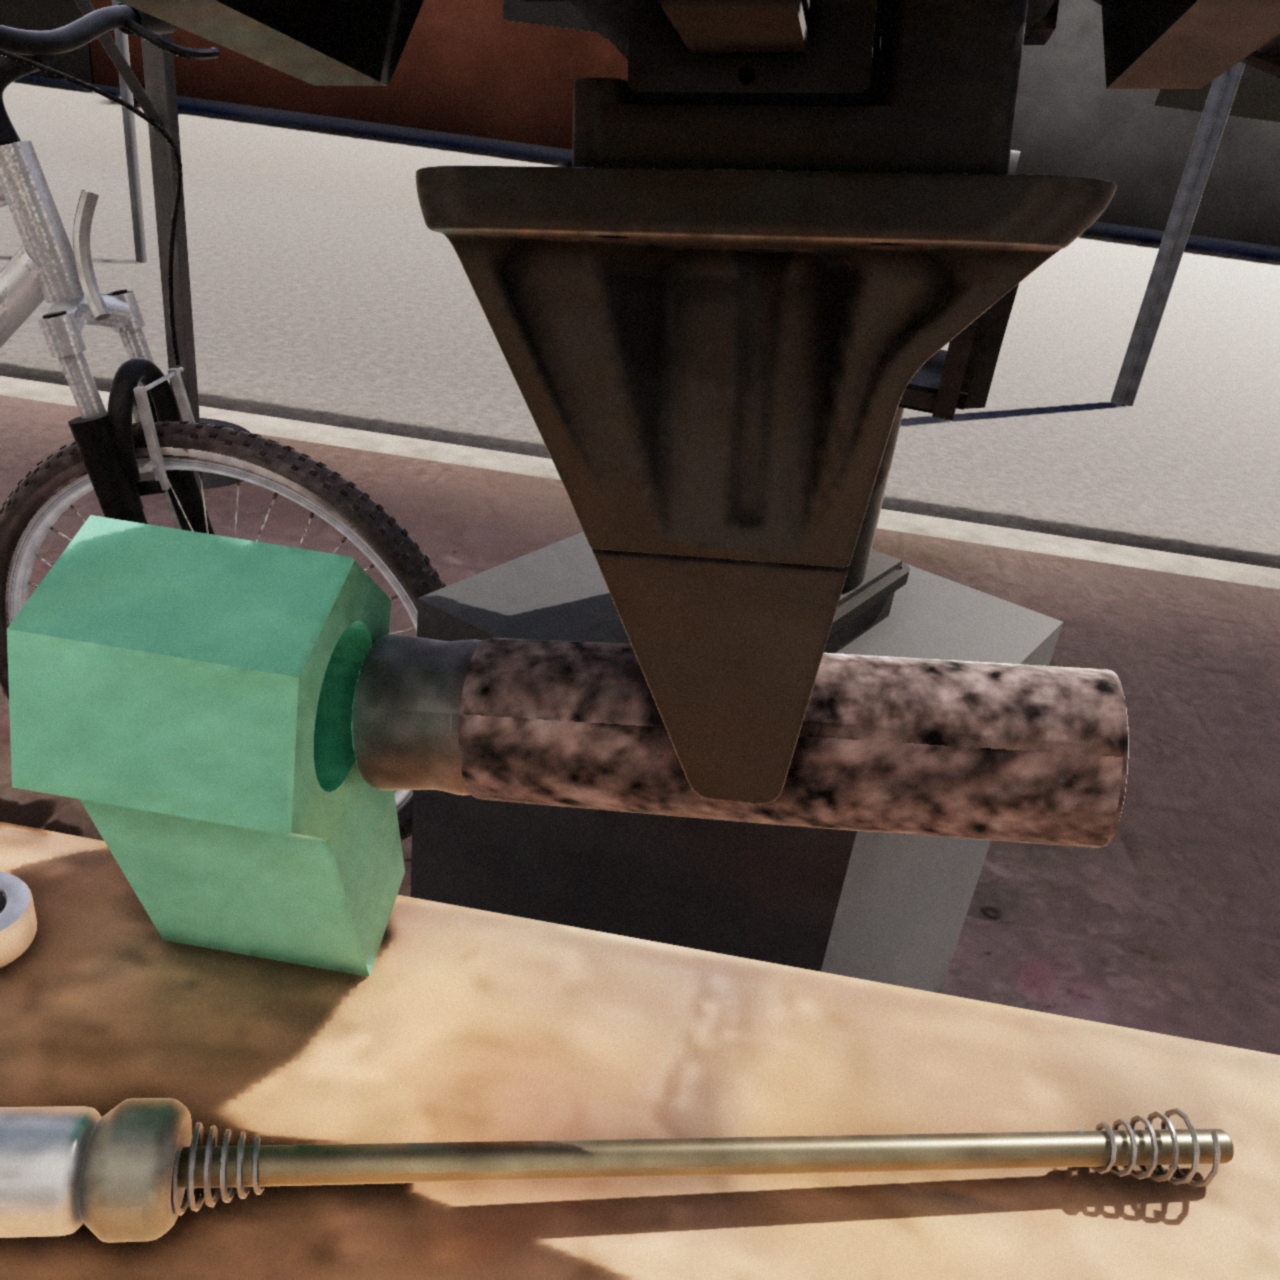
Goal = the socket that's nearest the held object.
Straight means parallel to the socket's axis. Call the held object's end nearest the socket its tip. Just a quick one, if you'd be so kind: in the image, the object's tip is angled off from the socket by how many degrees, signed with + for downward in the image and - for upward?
+5°
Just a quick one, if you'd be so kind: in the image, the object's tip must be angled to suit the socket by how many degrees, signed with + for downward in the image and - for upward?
-5°
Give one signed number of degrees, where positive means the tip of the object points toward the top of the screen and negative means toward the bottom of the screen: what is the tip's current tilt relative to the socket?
-5
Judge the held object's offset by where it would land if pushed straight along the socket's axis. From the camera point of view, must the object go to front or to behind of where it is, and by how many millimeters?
To front, 9 mm
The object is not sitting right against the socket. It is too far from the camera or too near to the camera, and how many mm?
Too far from the camera, by 9 mm.
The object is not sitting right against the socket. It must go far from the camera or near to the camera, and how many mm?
Near to the camera, by 9 mm.
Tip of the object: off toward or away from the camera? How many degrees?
Away, 7°
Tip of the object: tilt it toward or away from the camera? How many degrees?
Toward, 7°
